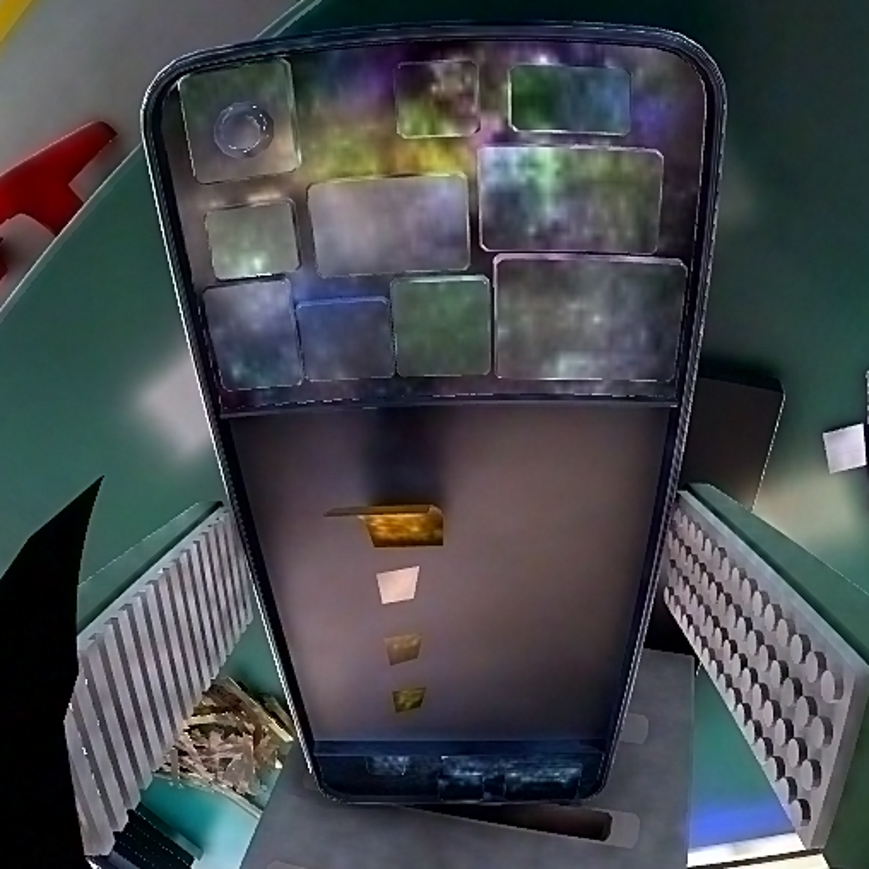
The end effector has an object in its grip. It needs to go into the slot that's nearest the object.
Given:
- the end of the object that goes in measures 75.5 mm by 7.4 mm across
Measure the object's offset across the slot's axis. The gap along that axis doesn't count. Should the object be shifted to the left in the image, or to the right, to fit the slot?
It should be shifted to the right.

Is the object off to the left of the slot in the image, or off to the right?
It's off to the left.

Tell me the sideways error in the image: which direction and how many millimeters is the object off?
Left, 1.7 mm

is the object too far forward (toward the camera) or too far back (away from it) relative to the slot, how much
too far back, 1.5 mm

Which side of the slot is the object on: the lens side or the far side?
the far side

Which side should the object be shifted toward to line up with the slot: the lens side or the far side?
the lens side

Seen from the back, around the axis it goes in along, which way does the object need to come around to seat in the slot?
Clockwise

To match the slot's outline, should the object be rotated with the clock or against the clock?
with
